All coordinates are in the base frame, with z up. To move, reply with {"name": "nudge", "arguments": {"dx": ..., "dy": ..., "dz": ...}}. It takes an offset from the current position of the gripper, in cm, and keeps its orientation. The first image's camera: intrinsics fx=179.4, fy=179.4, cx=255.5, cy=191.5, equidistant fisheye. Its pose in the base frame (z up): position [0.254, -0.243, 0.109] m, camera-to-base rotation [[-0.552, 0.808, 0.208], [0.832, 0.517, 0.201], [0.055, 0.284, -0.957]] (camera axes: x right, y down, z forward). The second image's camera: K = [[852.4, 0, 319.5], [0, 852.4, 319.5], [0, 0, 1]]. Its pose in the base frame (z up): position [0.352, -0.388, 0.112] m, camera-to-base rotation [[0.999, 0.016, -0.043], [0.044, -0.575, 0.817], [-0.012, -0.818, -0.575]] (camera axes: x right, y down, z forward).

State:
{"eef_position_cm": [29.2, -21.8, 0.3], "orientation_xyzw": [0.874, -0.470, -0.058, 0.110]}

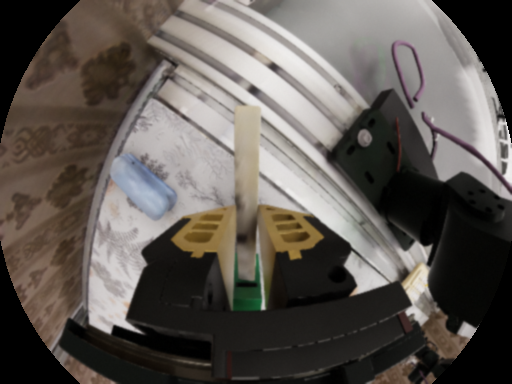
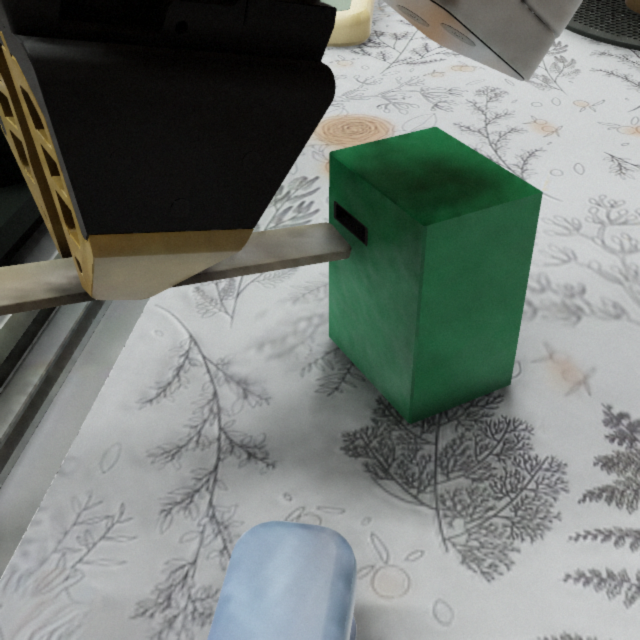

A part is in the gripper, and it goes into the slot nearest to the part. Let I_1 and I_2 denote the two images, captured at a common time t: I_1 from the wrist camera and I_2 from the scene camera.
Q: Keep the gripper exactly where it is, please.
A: {"name": "nudge", "arguments": {"dx": 0.0, "dy": 0.0, "dz": 0.0}}

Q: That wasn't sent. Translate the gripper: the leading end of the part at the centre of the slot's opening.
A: {"name": "nudge", "arguments": {"dx": 0.2, "dy": 0.1, "dz": 0.4}}
